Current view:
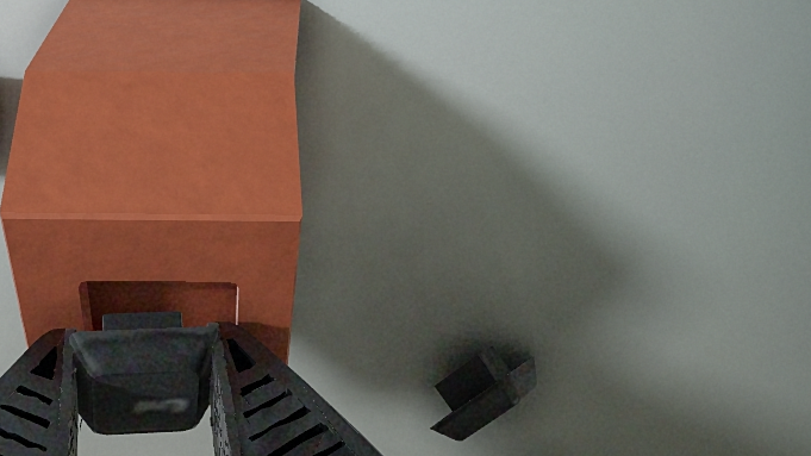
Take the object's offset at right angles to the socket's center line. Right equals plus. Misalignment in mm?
-2 mm

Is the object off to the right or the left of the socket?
It's off to the left.

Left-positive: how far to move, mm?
-2 mm

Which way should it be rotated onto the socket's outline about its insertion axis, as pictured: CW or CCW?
CCW

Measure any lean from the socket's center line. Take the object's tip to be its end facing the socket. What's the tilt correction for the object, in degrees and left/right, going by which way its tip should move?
5° right
